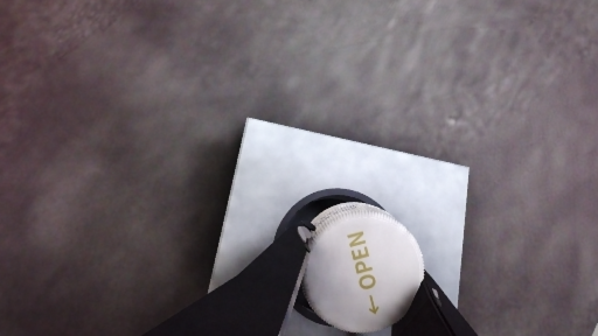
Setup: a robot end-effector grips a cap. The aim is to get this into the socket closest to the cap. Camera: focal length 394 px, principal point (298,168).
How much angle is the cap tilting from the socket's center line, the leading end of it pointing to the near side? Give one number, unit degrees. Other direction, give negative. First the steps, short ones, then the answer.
Leading end at (352,256)
10 mm back along its center line: (359,267)
If it were straight, that would be at (364,256)
The difference has a component of 3.8 px to the near side
At about 3.87 px/mm, that's 3.8 / 3.87 = 1.0 mm
Its rear end leans asin(1.0 / 10) = 6° that way, so its leading end points to the far side
Answer: -6
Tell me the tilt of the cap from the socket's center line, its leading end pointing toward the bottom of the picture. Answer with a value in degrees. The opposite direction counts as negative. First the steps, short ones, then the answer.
Leading end at (352,256)
10 mm back along its center line: (359,267)
If it were straight, that would be at (364,256)
The difference has a component of 10.8 px toward the bottom of the picture
At about 4.11 px/mm, that's 10.8 / 4.11 = 2.6 mm
Its rear end leans asin(2.6 / 10) = 15° that way, so its leading end points toward the top of the picture
Answer: -15
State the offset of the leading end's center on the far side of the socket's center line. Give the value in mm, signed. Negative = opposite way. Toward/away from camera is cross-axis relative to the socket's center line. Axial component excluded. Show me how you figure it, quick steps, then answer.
Leading end at (352,256), socket at (339,255)
Gap along the axis ≈ 5.1 mm
Pushed straight in, it lands at (347,255)
Its miss has a component of 7.9 px to the far side
Scale that way ≈ 3.4 px/mm
Offset = 7.9 / 3.4 = 2.3 mm
Answer: 2.3
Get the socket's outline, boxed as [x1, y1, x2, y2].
[279, 195, 396, 319]
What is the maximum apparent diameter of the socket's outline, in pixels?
125 px
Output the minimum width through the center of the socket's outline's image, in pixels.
117 px
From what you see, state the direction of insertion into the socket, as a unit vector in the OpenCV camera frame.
[-0.16, 0.20, 0.97]
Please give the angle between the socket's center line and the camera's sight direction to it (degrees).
15 degrees
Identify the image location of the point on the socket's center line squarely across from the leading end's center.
(344,255)
